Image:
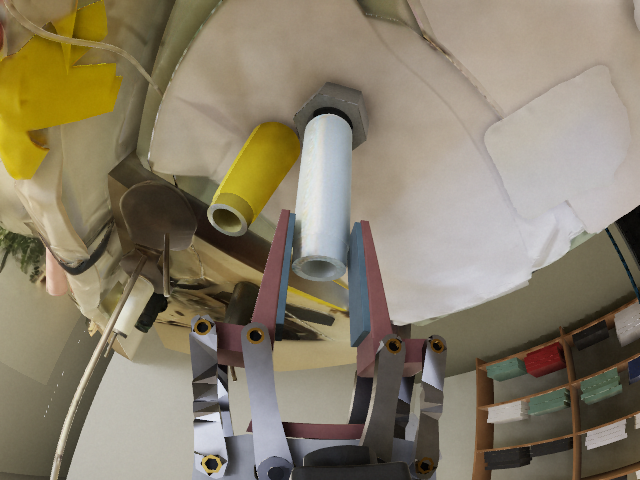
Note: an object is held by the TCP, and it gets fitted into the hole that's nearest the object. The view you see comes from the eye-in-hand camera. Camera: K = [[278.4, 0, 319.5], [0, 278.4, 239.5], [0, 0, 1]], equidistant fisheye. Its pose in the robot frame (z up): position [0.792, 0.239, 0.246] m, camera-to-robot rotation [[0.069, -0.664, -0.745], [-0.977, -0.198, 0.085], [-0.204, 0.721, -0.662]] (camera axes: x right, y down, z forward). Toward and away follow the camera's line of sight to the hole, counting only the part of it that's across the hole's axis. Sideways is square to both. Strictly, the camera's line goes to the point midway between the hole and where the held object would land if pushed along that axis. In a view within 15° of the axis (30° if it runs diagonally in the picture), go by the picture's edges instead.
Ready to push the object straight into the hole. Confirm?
No. Tilt the object's tail end 10.4° to the left and 5.1° nearer to the camera, pivoting on its leading end. Move the object 0.05 cm to the left and 0.06 cm nearer to the camera. Then guide it straight in.
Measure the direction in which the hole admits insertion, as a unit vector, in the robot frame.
[0.00, 0.00, -1.00]
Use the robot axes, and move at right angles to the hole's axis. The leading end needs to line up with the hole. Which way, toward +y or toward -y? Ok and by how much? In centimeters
0.03 cm +y
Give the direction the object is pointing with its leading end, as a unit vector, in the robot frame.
[0.13, 0.15, -0.98]
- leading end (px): [328, 132]
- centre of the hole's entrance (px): [329, 128]
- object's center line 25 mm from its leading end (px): [327, 151]
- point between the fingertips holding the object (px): [322, 231]
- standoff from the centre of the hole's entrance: 0.49 cm
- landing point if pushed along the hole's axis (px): [329, 129]
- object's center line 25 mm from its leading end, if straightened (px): [322, 146]
